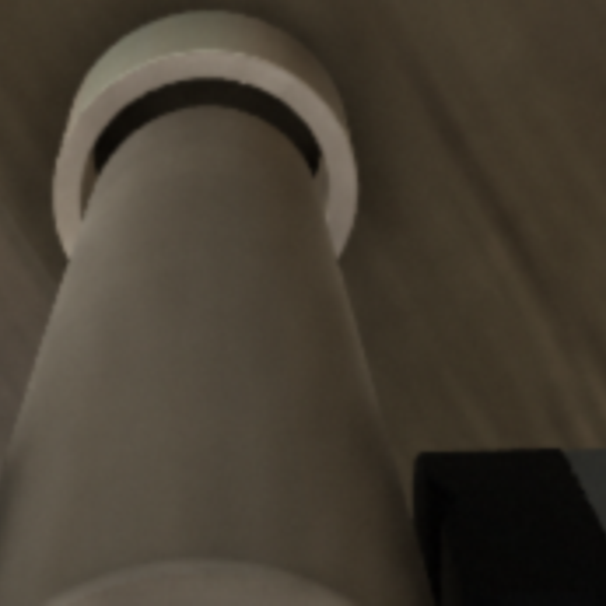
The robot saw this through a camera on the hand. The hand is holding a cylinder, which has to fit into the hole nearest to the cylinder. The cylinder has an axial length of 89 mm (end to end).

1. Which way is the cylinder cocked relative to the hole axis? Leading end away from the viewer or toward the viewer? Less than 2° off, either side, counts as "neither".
Away
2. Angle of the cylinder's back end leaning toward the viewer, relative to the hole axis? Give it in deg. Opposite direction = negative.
10.9
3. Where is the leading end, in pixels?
x=204, y=223
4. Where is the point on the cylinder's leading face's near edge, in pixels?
x=208, y=103
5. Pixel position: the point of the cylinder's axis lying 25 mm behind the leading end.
x=201, y=311
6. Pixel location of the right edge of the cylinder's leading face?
x=322, y=224
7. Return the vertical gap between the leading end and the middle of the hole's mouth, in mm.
7
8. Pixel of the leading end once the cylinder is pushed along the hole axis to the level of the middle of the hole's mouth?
x=205, y=193
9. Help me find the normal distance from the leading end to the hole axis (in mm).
0
